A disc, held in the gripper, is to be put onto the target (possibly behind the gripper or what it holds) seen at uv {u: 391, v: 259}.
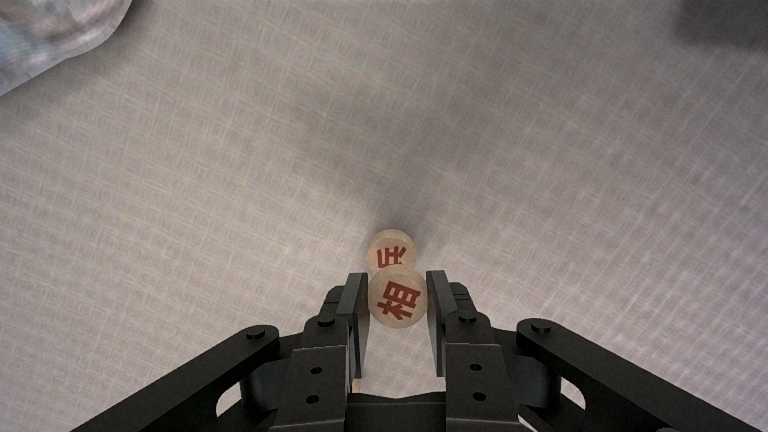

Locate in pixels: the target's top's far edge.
(392, 281)

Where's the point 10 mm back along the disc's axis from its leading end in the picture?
(397, 301)

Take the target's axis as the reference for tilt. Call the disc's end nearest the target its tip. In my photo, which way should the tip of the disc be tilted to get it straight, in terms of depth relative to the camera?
Toward the camera

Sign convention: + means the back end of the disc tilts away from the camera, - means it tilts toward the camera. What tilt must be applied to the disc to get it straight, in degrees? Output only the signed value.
+7.0

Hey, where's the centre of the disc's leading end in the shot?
(397, 290)

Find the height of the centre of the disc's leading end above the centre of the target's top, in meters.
0.0287 m

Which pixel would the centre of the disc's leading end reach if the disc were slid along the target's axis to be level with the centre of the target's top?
(396, 259)

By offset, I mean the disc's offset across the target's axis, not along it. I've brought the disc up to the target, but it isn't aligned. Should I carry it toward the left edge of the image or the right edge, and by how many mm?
The left edge, 2.4 mm

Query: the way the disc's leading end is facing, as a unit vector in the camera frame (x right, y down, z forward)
[0.03, -0.22, 0.98]

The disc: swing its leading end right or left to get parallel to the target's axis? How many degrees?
Left, 0.7 degrees

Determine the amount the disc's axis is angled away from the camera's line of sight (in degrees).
23.0 degrees
